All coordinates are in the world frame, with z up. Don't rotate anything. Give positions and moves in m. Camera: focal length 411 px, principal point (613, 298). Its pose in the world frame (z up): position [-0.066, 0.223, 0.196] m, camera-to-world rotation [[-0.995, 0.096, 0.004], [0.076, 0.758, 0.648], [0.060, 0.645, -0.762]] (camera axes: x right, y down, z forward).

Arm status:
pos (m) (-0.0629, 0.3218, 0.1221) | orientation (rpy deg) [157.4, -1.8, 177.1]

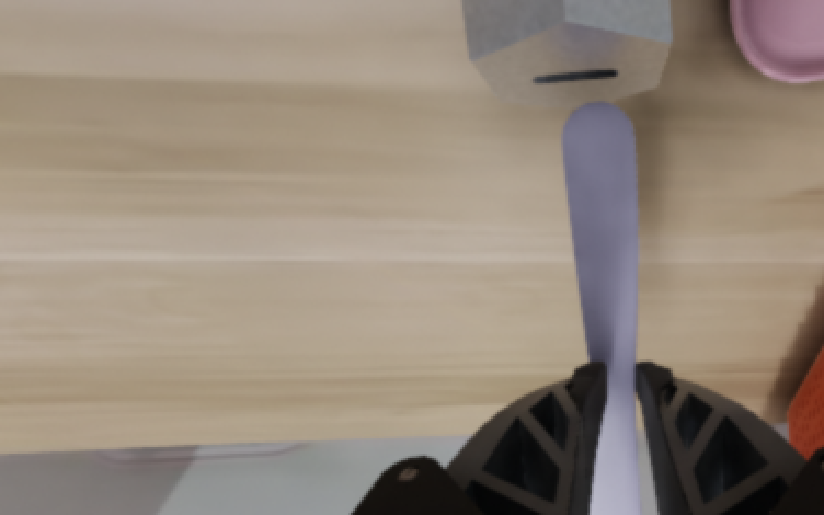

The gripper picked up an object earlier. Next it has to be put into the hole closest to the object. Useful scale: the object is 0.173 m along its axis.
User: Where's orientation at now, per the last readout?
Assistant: [157.4, -1.8, 177.1]

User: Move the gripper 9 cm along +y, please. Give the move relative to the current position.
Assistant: (0.0000, 0.0900, 0.0000)
